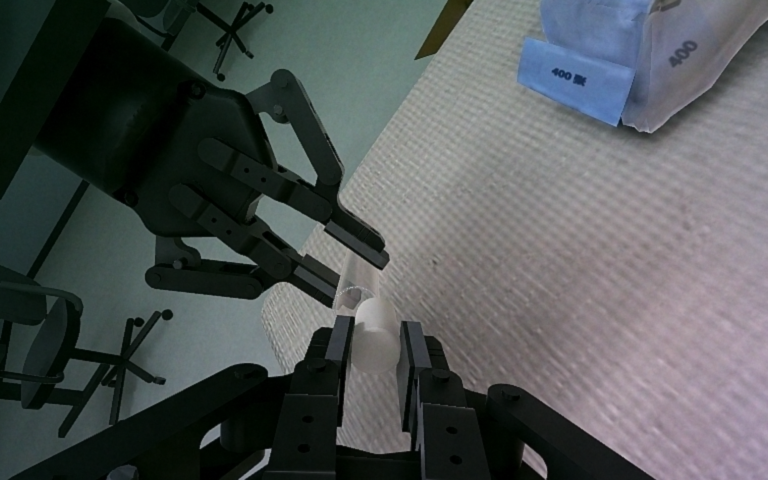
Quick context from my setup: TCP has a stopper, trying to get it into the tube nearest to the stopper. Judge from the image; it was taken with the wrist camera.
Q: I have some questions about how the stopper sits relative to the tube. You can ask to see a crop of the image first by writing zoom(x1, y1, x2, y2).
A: zoom(300, 220, 460, 380)
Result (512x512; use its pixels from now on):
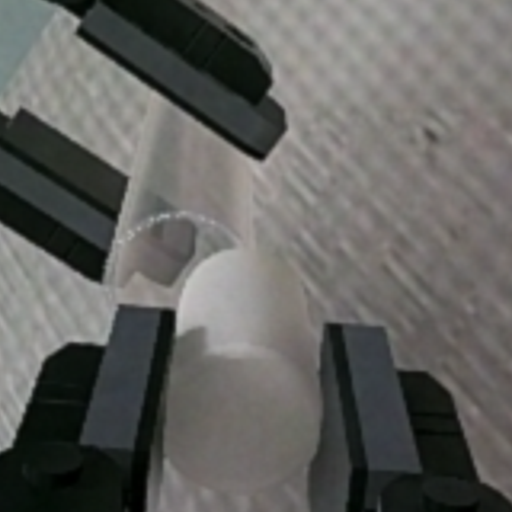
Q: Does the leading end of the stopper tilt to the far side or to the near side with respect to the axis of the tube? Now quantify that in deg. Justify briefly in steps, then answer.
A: Leading end at (243, 301)
30 mm back along its center line: (239, 426)
If it were straight, that would be at (244, 397)
The difference has a component of 30.0 px to the far side
At about 8.38 px/mm, that's 30.0 / 8.38 = 3.6 mm
Its rear end leans asin(3.6 / 30) = 7° that way, so its leading end points to the near side
So: Near side, 7 degrees
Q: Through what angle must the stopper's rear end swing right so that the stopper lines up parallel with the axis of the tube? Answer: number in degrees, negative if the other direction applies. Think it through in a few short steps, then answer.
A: Leading end at (243, 301)
30 mm back along its center line: (239, 426)
If it were straight, that would be at (244, 397)
The difference has a component of 3.6 px left
At about 8.97 px/mm, that's 3.6 / 8.97 = 0.4 mm
Its rear end leans asin(0.4 / 30) = 1° that way, so its leading end points right
So: 1
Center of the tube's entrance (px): (180, 285)
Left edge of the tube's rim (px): (113, 282)
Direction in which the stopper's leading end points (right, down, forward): [0.00, -0.31, 0.95]
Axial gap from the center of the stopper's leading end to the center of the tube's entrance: 1.2 mm
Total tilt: 7 degrees
